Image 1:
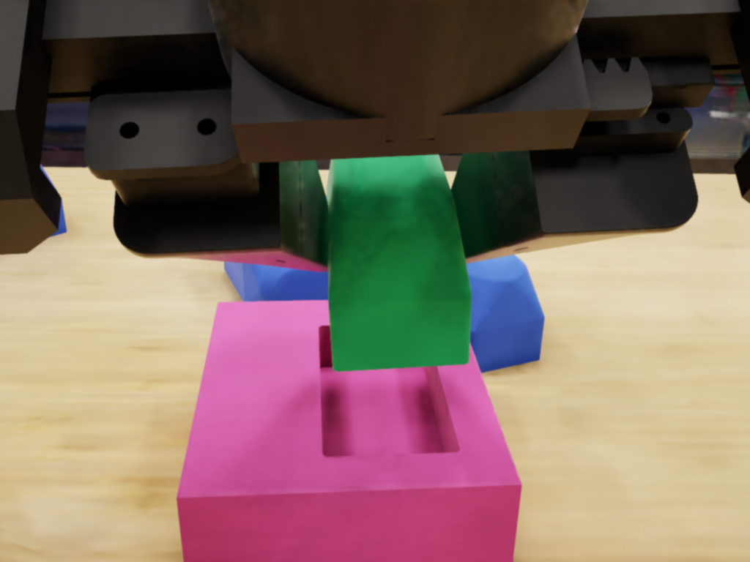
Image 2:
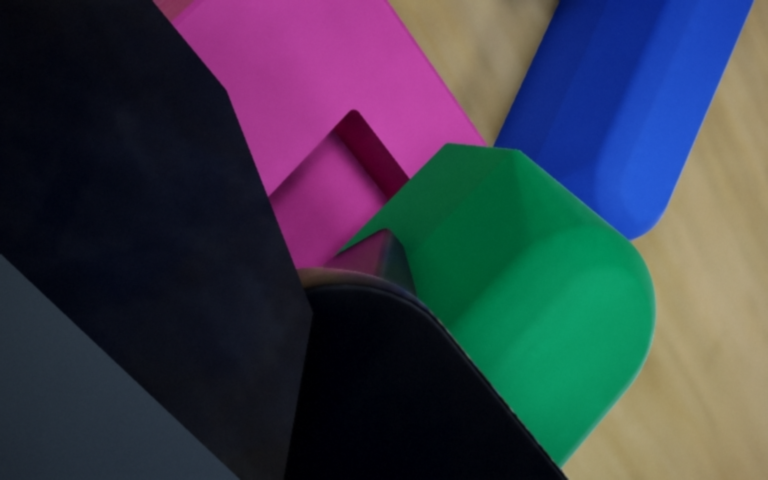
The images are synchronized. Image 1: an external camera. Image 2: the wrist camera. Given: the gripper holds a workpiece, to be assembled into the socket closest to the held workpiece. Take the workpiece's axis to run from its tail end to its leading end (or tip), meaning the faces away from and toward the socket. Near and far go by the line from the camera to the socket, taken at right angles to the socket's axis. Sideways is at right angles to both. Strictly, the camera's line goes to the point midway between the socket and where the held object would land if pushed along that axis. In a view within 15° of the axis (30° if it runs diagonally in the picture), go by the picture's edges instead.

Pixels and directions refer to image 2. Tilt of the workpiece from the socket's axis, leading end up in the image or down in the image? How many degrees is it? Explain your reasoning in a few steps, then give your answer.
Leading end at (370, 347)
10 mm back along its center line: (400, 364)
If it were straight, that would be at (405, 362)
The difference has a component of 3.7 px down in the image
At about 6.7 px/mm, that's 3.7 / 6.7 = 0.6 mm
Its tail end leans asin(0.6 / 10) = 3° that way, so its leading end points up in the image
Answer: 3° up
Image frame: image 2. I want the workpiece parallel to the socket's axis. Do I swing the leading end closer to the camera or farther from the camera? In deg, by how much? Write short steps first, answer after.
If it were straight, the workpiece would be seen about 35° from end-on
It's seen about 31° from end-on
Its tail end leans 35 - 31 = 4° closer to the camera, so its leading end points farther from the camera
Answer: 4° closer
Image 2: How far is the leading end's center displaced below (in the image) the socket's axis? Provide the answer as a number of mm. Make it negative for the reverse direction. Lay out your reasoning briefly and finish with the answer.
Leading end at (370, 347), socket at (292, 296)
Gap along the axis ≈ 28.1 mm
Pushed straight in, it lands at (289, 314)
Its miss has a component of 17.6 px down in the image
Scale that way ≈ 5.44 px/mm
Offset = 17.6 / 5.44 = 3.2 mm
Answer: 3.2
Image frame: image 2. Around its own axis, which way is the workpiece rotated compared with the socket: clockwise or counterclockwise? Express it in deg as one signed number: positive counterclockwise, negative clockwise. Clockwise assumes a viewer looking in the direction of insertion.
-1
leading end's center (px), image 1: (391, 296)
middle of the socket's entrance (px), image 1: (380, 381)
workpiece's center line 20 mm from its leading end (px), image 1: (389, 228)
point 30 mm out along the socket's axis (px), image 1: (383, 285)
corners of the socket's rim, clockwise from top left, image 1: (318, 325), (425, 323), (460, 452), (322, 457)
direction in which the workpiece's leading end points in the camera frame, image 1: [0.03, 0.86, 0.51]
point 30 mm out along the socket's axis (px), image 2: (380, 329)
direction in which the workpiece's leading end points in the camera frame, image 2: [-0.46, -0.15, 0.88]
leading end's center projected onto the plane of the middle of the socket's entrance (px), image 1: (388, 386)
